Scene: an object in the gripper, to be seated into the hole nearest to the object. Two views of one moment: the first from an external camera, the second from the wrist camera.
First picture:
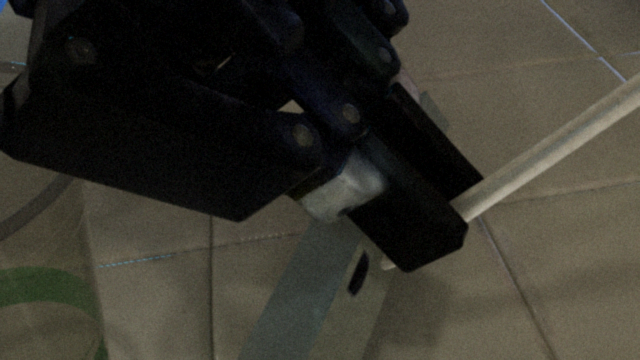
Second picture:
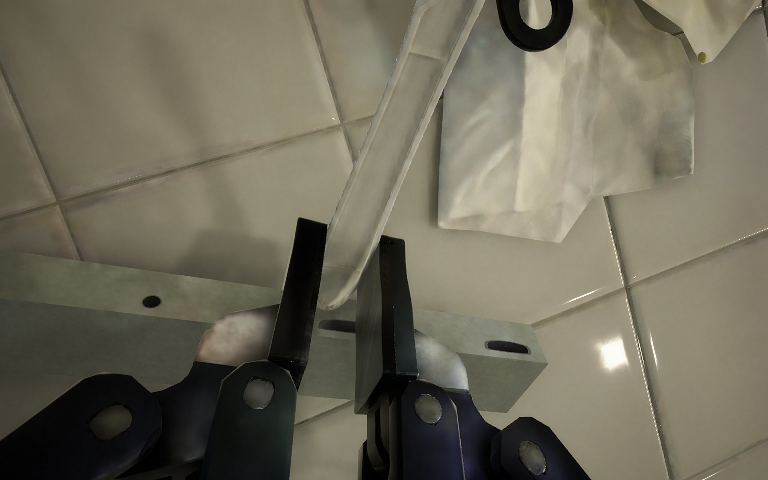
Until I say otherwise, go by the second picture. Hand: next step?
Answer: Swing the object's rear end 3° left and 14° away from the camera, pivoting on its leading end. Move the object 7.8 mm right and 2.0 mm towards the camera. Then slide it straight in.
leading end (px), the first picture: (381, 264)
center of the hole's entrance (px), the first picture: (359, 274)
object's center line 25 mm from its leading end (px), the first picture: (439, 224)
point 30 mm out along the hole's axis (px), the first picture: (448, 245)
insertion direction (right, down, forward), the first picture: [-0.72, 0.33, 0.61]
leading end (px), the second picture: (325, 307)
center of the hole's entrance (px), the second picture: (347, 326)
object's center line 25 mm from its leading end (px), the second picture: (344, 261)
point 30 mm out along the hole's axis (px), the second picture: (373, 251)
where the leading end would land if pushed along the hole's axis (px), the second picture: (323, 313)
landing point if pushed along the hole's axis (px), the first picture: (374, 266)

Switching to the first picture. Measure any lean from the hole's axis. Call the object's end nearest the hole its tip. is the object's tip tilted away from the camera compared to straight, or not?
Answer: yes

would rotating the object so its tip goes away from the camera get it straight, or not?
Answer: no
